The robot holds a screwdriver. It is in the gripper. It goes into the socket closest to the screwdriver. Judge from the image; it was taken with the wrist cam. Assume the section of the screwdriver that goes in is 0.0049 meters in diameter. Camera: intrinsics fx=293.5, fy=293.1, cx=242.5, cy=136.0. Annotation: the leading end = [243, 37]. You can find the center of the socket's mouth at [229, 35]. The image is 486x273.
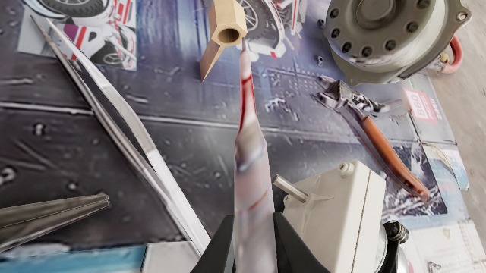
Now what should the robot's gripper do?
Swing the screwdriver's tail end 3.9 degrees right and 4.4 degrees away from the camera, pivoting on its leading end. Move the screwdriver 7.1 mm left. Then guide it straight in.
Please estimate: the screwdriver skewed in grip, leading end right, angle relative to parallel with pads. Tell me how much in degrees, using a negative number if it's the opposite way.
-0.7
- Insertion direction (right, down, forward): [-0.12, -0.92, 0.36]
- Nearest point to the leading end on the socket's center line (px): [229, 39]
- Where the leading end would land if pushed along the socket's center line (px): [242, 34]
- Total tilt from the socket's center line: 5.9 degrees
